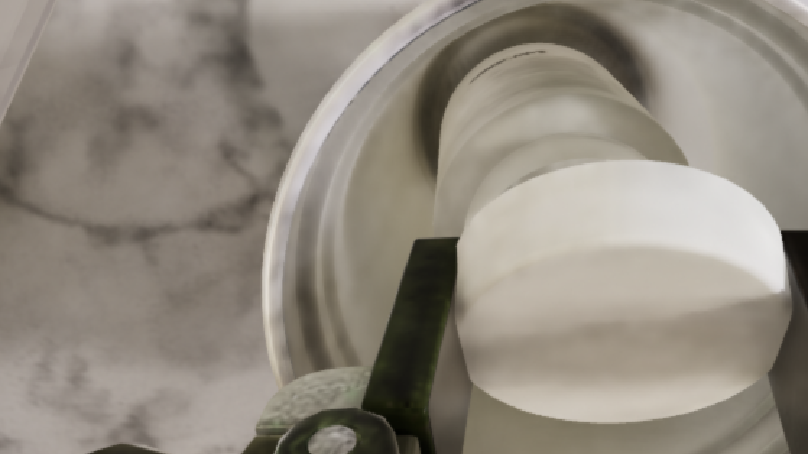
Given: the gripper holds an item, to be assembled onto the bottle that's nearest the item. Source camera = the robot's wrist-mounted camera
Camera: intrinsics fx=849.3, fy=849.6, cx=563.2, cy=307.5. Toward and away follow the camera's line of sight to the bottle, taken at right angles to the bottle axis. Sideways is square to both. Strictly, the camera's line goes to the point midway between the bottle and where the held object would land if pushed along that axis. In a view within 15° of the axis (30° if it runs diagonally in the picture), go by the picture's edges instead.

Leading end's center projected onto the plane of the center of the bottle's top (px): (596, 227)
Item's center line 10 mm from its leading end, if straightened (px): (629, 300)
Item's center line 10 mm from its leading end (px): (620, 330)
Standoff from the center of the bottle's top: 19.6 mm
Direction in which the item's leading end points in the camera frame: [-0.02, -0.83, 0.56]
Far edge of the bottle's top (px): (623, 373)
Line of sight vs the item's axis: 54°
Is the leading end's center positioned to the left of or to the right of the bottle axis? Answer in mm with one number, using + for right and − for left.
4.9
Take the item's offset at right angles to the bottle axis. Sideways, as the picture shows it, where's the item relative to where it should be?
Too far right
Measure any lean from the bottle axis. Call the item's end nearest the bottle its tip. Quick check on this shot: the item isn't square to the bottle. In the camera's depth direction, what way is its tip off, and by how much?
Toward the camera, 28°
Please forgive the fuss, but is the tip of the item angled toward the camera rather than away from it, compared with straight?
Yes
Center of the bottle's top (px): (584, 276)
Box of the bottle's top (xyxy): [465, 159, 702, 379]
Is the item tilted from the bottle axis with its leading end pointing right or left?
Right
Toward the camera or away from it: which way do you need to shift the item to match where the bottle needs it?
Away
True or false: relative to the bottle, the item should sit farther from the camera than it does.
True
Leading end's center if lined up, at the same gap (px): (602, 326)
